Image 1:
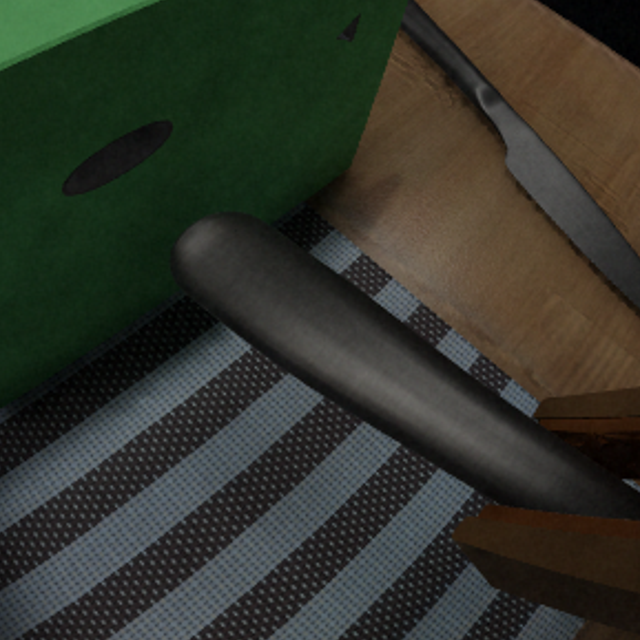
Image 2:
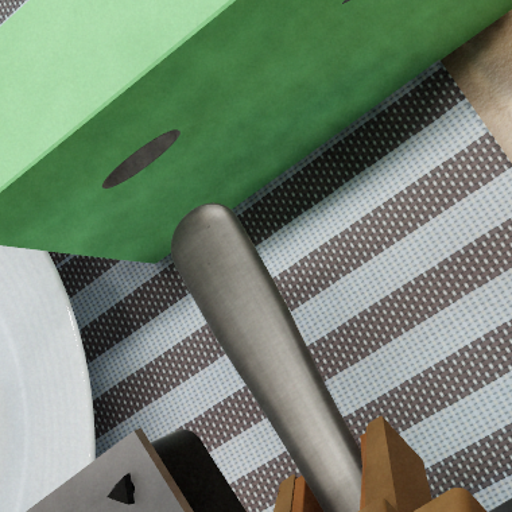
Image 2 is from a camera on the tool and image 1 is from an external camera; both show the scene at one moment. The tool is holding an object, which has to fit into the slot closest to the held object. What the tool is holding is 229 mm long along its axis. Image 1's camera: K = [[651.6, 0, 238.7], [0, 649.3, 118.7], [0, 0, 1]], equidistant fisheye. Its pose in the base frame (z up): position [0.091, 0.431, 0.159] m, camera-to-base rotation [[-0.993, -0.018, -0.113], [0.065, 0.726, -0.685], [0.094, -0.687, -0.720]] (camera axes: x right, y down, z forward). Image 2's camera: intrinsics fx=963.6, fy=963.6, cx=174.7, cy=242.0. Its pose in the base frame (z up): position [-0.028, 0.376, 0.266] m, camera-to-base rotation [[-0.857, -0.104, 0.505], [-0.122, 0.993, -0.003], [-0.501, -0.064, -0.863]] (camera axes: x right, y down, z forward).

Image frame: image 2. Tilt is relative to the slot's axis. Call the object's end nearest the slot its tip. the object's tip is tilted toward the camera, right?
no
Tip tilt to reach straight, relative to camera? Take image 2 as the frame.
8° toward the camera.
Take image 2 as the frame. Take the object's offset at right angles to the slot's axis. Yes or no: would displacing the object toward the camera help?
Yes
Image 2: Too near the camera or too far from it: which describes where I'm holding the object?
Too far from it.
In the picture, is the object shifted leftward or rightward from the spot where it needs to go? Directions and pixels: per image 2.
It's shifted rightward.
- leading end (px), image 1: [190, 228]
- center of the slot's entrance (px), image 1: [119, 157]
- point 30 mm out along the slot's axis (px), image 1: [232, 271]
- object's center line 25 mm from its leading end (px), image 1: [300, 312]
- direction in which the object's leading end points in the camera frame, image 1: [-0.72, -0.46, 0.52]
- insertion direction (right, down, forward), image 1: [-0.68, -0.58, 0.46]
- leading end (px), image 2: [190, 213]
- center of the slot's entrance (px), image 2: [140, 159]
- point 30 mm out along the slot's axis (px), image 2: [196, 264]
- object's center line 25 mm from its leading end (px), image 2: [236, 297]
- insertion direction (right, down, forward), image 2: [-0.44, -0.84, 0.32]
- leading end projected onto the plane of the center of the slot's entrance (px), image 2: [159, 156]
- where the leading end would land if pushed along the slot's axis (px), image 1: [132, 169]
